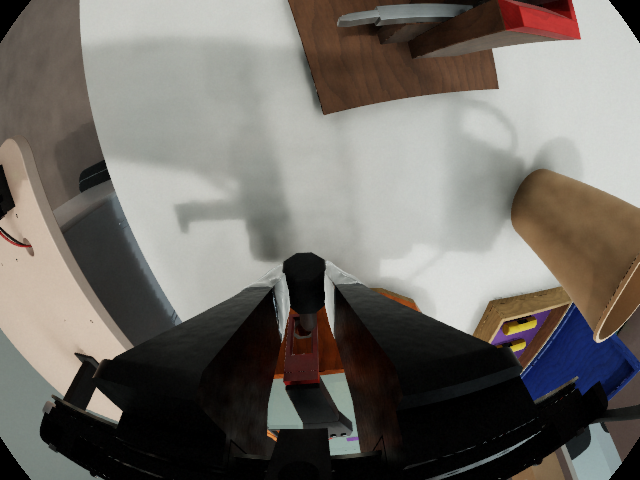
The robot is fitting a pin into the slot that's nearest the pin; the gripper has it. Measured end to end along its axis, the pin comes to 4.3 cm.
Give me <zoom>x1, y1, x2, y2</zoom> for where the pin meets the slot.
<zoom>250, 280, 350, 380</zoom>
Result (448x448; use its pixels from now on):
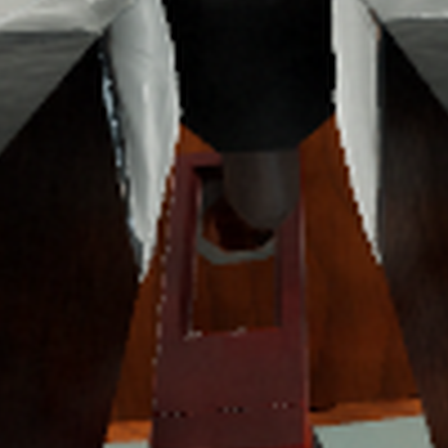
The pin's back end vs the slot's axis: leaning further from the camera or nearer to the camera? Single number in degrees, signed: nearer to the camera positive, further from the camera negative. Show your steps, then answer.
If it were straight, the pin would be seen about 43° from end-on
It's seen about 35° from end-on
Its back end leans 43 - 35 = 8° nearer to the camera, so its leading end points further from the camera
Answer: 8
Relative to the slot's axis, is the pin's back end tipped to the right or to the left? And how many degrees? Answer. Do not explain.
7° right
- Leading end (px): [265, 212]
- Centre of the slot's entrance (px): [233, 243]
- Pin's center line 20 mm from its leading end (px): [255, 99]
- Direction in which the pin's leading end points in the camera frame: [0.02, 0.81, 0.59]
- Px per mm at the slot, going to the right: 8.7
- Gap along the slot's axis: 4.0 mm
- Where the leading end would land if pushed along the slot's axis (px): [273, 234]
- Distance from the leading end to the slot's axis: 4.8 mm
